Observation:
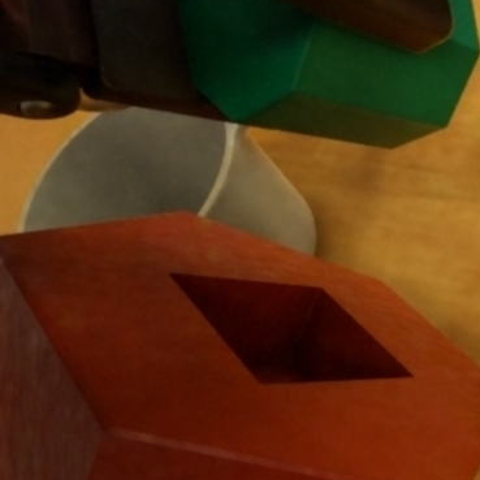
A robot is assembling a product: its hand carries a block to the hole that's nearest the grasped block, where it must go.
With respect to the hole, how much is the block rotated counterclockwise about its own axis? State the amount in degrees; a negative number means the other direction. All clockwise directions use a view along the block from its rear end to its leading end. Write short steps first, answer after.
Across its leading end, its midline runs from [208, 101] to [370, 132]
Matched to the hole, that would run from [204, 97] to [375, 136]
So it's rolled about 5° counterclockwise
Answer: +5
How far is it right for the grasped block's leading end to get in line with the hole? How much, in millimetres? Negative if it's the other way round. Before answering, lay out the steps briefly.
Leading end at [299, 119], hole at [296, 327]
Gap along the axis ≈ 39.4 mm
Pushed straight in, it lands at [230, 293]
Its miss has a component of 74.5 px left
Scale that way ≈ 5.01 px/mm
Offset = 74.5 / 5.01 = 14.9 mm
Answer: +14.9
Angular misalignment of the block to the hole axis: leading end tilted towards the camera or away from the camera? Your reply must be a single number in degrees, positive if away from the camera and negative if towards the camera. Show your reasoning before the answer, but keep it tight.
If it were straight, the block would be seen about 81° from end-on
It's seen about 74° from end-on
Its rear end leans 81 - 74 = 7° towards the camera, so its leading end points away from the camera
Answer: +7
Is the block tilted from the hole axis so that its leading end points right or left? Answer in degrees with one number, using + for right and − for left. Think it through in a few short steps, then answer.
Leading end at [299, 119]
10 mm back along its center line: [317, 69]
If it were straight, that would be at [319, 69]
The difference has a component of 1.4 px left
At about 5.73 px/mm, that's 1.4 / 5.73 = 0.2 mm
Its rear end leans asin(0.2 / 10) = 1° that way, so its leading end points right
Answer: +1
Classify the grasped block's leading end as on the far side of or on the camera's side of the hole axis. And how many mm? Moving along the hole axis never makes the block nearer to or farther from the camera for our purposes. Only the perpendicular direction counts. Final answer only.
far side, 4.3 mm
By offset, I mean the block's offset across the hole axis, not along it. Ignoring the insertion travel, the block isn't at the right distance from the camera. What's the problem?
It's too far from the camera.
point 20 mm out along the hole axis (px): [333, 244]
